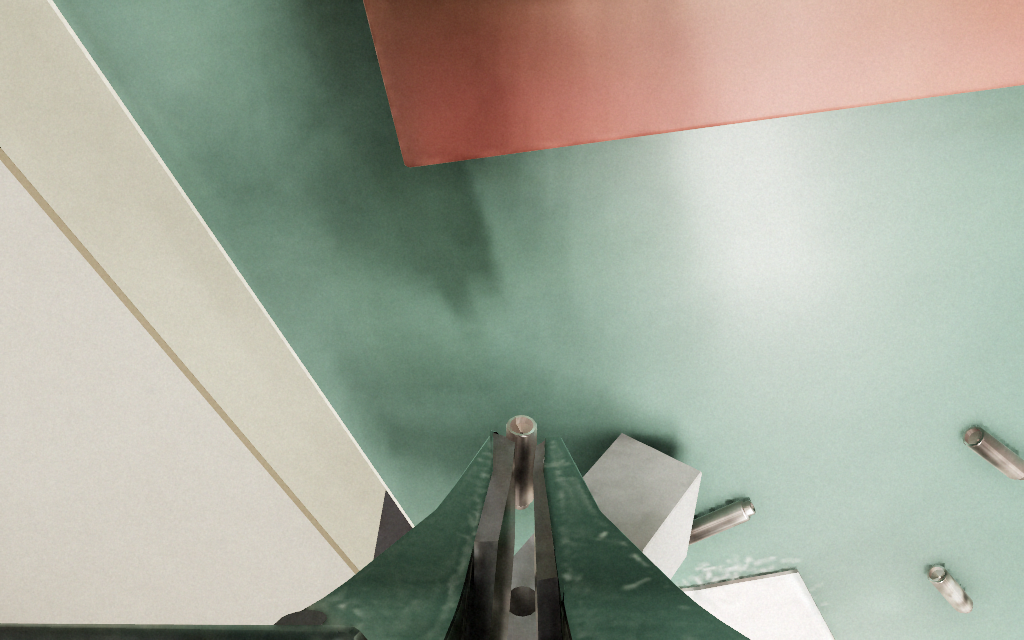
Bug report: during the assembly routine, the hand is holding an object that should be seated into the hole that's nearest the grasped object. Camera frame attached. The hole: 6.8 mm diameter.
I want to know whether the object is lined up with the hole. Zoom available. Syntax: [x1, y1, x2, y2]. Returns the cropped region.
[340, 350, 630, 640]
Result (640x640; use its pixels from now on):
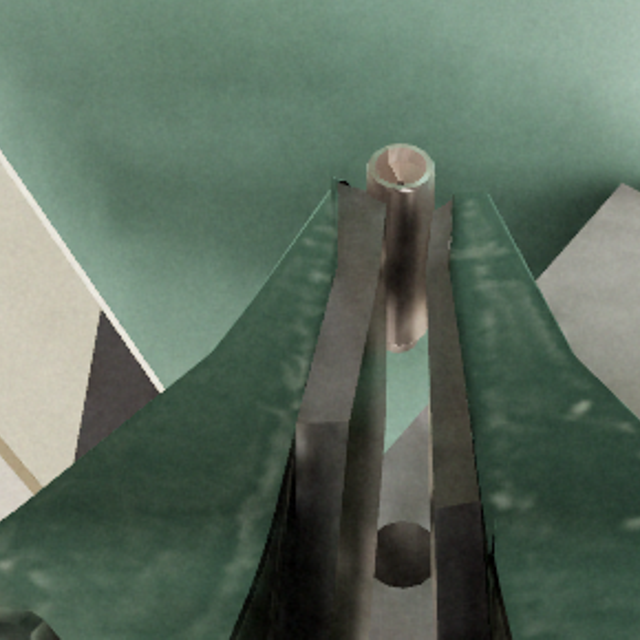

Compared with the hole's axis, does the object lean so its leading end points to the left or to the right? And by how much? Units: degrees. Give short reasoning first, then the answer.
Leading end at (397, 338)
20 mm back along its center line: (400, 175)
If it were straight, that would be at (395, 174)
The difference has a component of 5.7 px to the right
At about 12.45 px/mm, that's 5.7 / 12.45 = 0.5 mm
Its back end leans asin(0.5 / 20) = 1° that way, so its leading end points to the left
Answer: left, 1°

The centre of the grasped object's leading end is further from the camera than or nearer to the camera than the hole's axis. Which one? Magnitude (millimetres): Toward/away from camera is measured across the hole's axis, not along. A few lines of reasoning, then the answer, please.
Leading end at (397, 338), hole at (402, 554)
Gap along the axis ≈ 18.7 mm
Pushed straight in, it lands at (399, 468)
Its miss has a component of 85.5 px further from the camera
Scale that way ≈ 9.46 px/mm
Offset = 85.5 / 9.46 = 9.0 mm
Answer: further, 9.0 mm

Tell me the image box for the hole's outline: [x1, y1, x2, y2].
[365, 521, 440, 587]

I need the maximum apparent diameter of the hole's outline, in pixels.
75 px

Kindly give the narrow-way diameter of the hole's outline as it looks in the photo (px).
66 px

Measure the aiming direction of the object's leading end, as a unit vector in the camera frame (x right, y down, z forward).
[-0.01, 0.79, 0.61]

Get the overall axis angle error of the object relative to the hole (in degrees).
1°
